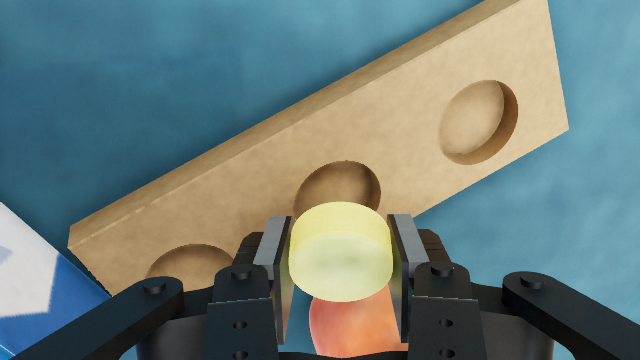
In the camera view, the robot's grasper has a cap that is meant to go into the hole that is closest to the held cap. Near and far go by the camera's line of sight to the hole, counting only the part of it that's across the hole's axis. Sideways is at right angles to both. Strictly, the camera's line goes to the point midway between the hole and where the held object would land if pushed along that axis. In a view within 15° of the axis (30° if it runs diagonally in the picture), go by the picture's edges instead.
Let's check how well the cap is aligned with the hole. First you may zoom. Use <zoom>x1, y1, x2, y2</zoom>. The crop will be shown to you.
<zoom>230, 120, 440, 330</zoom>
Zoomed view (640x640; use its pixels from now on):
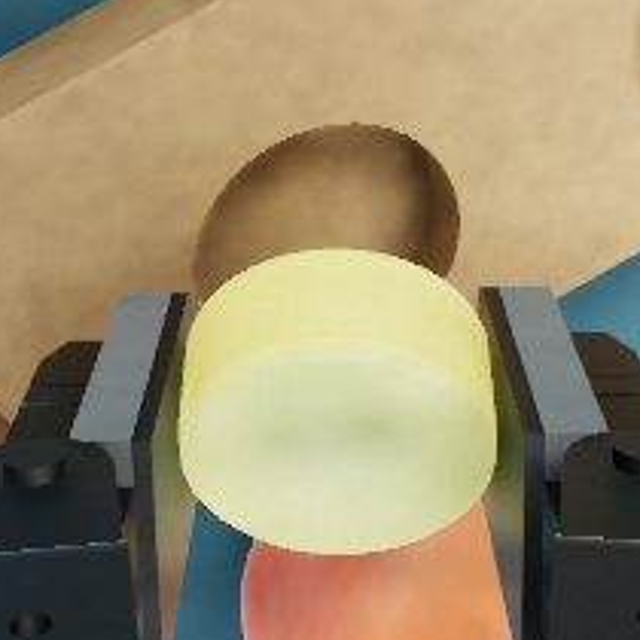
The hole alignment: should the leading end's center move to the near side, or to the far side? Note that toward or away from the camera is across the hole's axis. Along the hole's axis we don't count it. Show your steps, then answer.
Leading end at [337, 352], hole at [329, 251]
Gap along the axis ≈ 19.0 mm
Pushed straight in, it lands at [277, 256]
Its miss has a component of 24.1 px to the near side
Scale that way ≈ 7.59 px/mm
Offset = 24.1 / 7.59 = 3.2 mm
So: Far side
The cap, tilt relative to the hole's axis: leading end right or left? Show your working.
Leading end at [337, 352]
10 mm back along its center line: [337, 431]
If it were straight, that would be at [374, 410]
The difference has a component of 42.4 px left
At about 10.82 px/mm, that's 42.4 / 10.82 = 3.9 mm
Its back end leans asin(3.9 / 10) = 23° that way, so its leading end points right
So: Right
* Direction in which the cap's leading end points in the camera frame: [0.03, -0.65, 0.76]
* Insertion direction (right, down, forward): [-0.31, -0.45, 0.84]
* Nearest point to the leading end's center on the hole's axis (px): [393, 345]
